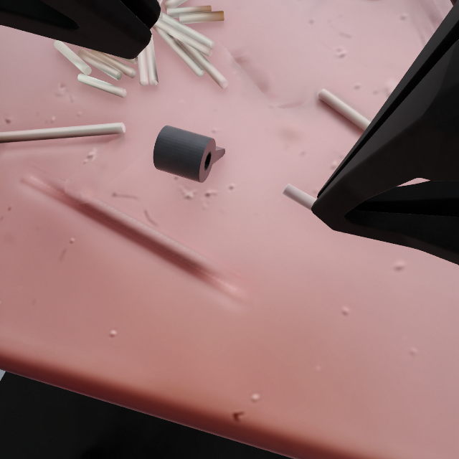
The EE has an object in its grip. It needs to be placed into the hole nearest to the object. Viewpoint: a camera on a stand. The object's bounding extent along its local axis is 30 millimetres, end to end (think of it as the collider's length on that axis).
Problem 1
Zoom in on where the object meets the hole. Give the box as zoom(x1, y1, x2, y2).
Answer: zoom(180, 90, 350, 260)
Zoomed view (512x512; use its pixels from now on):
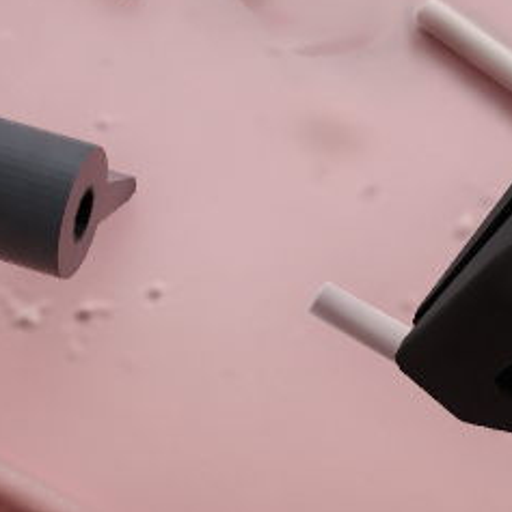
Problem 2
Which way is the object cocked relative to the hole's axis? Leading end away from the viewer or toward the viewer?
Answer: Toward
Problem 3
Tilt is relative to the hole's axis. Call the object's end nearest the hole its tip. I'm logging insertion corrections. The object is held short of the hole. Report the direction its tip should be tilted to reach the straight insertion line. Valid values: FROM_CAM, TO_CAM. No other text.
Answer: FROM_CAM
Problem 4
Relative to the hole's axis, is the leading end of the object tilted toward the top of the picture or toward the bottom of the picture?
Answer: Up
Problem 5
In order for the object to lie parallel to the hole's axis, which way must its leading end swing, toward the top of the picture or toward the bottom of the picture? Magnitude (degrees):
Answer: 13° down
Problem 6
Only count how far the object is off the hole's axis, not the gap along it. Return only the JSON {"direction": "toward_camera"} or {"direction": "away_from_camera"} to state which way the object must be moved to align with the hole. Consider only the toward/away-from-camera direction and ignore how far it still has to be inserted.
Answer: {"direction": "away_from_camera"}
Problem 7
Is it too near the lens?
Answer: Yes
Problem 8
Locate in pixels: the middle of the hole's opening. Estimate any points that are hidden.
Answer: [83, 214]
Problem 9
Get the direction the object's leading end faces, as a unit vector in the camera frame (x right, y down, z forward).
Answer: [-0.87, -0.49, 0.00]
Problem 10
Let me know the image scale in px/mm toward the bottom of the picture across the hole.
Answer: 6.9
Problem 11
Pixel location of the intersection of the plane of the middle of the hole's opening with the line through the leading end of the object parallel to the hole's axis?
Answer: [66, 222]
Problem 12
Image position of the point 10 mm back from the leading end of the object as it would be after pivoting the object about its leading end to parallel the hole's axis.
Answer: [387, 318]
